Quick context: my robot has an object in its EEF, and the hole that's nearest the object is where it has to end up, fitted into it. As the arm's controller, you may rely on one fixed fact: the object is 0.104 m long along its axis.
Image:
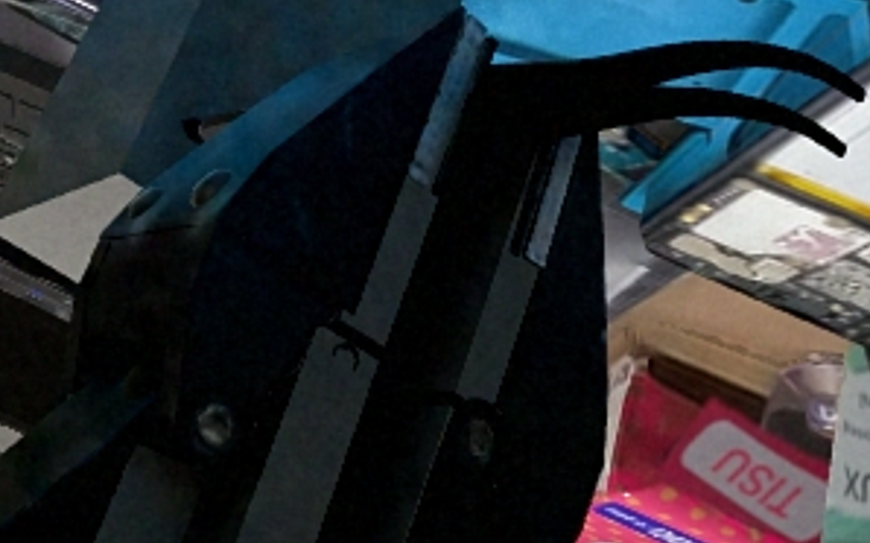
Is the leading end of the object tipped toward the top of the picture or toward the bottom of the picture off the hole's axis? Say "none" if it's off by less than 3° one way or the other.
up
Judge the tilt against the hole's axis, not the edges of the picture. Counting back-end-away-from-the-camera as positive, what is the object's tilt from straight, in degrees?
-8 degrees
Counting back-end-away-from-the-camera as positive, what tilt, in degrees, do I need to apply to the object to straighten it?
8 degrees
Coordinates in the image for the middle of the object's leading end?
(210, 138)
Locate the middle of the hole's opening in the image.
(210, 140)
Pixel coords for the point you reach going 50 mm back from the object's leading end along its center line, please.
(391, 118)
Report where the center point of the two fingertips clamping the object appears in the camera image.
(434, 104)
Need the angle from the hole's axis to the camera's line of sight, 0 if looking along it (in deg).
35°
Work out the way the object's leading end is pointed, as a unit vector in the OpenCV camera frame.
[-0.44, 0.03, 0.90]
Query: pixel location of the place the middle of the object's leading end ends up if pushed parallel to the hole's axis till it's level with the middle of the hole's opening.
(202, 141)
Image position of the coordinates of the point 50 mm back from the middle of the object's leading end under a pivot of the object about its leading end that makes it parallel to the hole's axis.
(416, 59)
